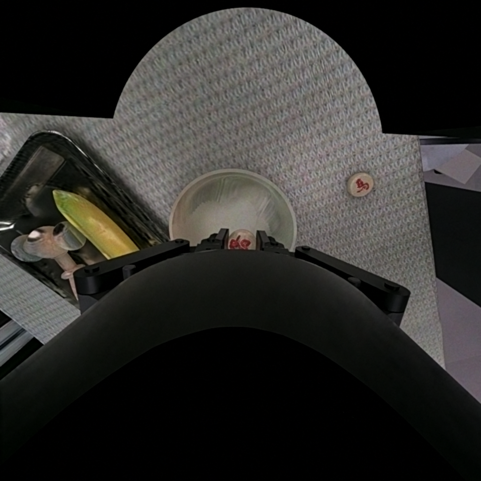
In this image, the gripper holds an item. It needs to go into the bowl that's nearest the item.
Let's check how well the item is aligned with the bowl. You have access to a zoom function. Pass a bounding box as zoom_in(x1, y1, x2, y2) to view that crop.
zoom_in(160, 170, 390, 400)
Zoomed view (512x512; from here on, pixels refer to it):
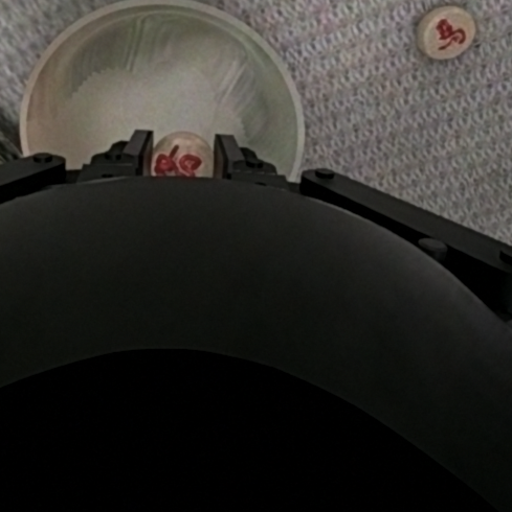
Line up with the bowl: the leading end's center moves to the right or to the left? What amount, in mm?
left, 9 mm
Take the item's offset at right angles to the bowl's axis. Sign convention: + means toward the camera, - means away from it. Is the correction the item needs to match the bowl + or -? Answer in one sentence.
The correction is -.
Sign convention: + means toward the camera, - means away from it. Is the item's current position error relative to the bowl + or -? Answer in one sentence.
The error is +.
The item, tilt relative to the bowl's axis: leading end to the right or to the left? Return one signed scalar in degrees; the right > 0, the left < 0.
0
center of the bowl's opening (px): [161, 146]
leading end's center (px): [182, 159]
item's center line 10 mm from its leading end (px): [182, 168]
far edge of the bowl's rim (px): [149, 255]
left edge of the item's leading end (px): [152, 155]
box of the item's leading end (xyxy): [152, 130, 212, 186]
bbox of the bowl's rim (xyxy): [27, 5, 296, 255]
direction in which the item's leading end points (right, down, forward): [0.02, -0.35, 0.94]
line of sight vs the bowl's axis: 23°
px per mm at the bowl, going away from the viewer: 2.1
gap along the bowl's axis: 16 mm
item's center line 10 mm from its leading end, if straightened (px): [181, 170]
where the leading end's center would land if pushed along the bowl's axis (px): [183, 143]
